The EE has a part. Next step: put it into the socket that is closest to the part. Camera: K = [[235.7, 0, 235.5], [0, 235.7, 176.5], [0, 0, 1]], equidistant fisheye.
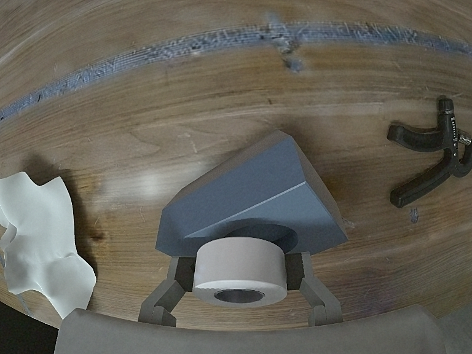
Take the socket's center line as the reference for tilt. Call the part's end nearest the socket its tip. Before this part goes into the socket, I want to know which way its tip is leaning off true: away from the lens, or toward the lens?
Away from the lens
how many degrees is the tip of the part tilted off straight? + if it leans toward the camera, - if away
-2°
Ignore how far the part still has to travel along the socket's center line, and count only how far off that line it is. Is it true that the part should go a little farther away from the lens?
Yes
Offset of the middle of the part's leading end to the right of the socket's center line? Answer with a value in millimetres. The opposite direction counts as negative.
-12.9
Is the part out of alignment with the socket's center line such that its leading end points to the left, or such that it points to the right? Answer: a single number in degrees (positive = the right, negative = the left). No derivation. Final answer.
+3
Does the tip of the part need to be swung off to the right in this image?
No.
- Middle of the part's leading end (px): x=240, y=258
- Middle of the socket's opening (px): x=259, y=244
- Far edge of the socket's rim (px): x=259, y=260
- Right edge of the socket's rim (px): x=298, y=241
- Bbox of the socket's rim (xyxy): [220, 223, 298, 260]
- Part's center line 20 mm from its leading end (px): x=239, y=289
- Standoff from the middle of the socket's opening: 14.7 mm
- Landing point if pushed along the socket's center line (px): x=239, y=237
